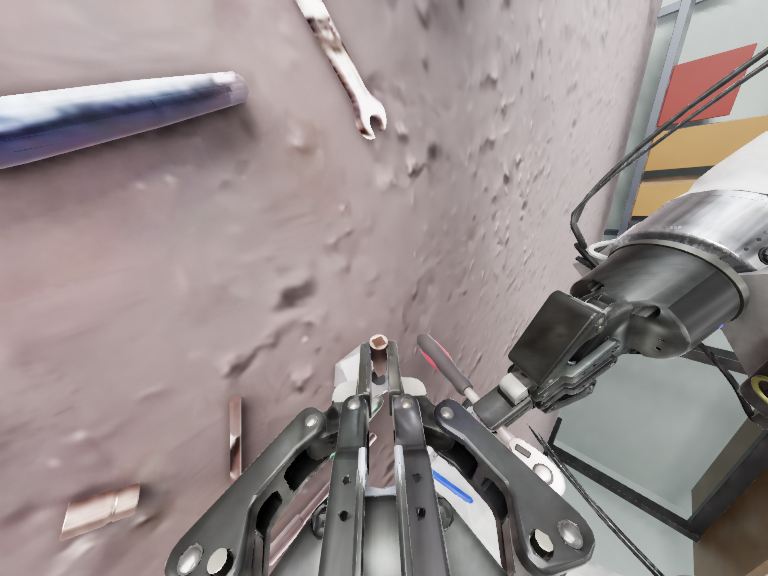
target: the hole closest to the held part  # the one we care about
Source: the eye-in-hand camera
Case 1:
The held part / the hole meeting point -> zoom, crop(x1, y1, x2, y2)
crop(330, 300, 430, 400)
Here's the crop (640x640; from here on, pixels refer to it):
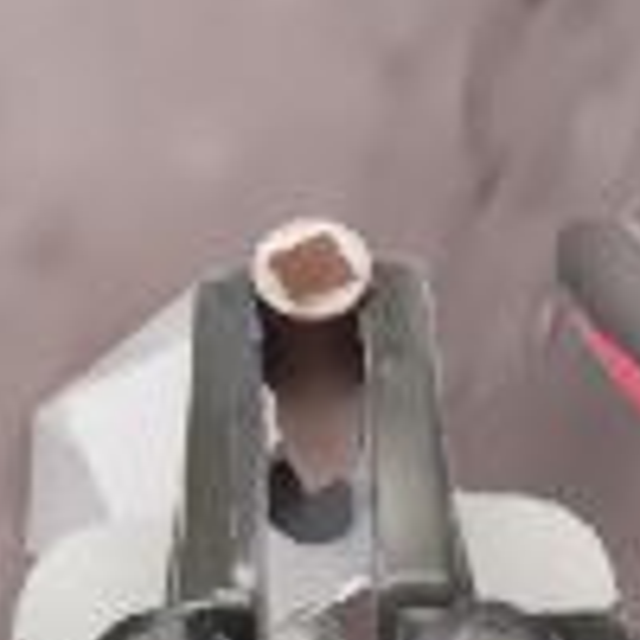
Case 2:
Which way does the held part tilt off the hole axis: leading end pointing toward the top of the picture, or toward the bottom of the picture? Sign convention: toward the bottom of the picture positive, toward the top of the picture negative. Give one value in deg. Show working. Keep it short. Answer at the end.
Leading end at (320, 459)
30 mm back along its center line: (312, 292)
If it were straight, that would be at (345, 408)
The difference has a component of 120.4 px toward the top of the picture
At about 10.88 px/mm, that's 120.4 / 10.88 = 11.1 mm
Its tail end leans asin(11.1 / 30) = 22° that way, so its leading end points toward the bottom of the picture
So: +22
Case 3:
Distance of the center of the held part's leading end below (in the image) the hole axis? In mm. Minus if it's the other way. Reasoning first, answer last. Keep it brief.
Leading end at (320, 459), hole at (315, 485)
Gap along the axis ≈ 14.9 mm
Pushed straight in, it lands at (311, 479)
Its miss has a component of 5.8 px toward the top of the picture
Scale that way ≈ 9.04 px/mm
Offset = 5.8 / 9.04 = 0.6 mm
So: -0.6
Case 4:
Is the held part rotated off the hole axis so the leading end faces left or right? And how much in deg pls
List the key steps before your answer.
Leading end at (320, 459)
30 mm back along its center line: (312, 292)
If it were straight, that would be at (345, 408)
The difference has a component of 31.1 px left
At about 10.7 px/mm, that's 31.1 / 10.7 = 2.9 mm
Its tail end leans asin(2.9 / 30) = 6° that way, so its leading end points right
So: right, 6 deg
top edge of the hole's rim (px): (315, 426)
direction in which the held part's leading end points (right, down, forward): [0.01, 0.76, 0.65]
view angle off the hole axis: 9 deg
